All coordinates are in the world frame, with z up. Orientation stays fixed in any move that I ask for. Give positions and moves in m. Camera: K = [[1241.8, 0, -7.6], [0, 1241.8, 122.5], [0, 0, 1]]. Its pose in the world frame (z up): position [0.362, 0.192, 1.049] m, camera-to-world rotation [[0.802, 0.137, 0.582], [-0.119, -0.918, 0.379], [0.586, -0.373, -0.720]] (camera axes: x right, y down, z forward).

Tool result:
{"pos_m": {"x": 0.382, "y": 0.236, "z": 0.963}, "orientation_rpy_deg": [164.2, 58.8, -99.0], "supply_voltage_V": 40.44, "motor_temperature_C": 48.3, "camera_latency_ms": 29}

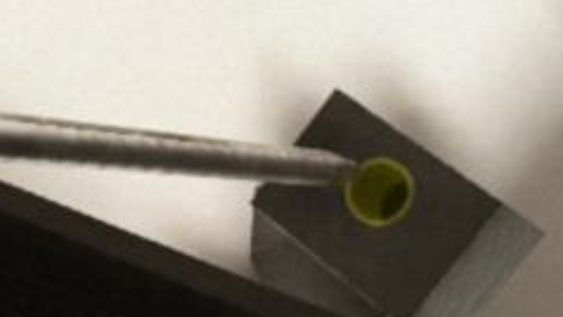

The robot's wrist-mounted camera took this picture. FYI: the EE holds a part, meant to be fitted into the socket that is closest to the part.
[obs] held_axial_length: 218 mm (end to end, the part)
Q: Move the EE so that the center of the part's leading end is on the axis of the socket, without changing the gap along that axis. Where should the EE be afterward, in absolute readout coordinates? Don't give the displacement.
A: {"x": 0.383, "y": 0.232, "z": 0.965}

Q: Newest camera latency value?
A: 29 ms

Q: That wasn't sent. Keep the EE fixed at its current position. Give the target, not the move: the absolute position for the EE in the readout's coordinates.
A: {"x": 0.382, "y": 0.236, "z": 0.963}
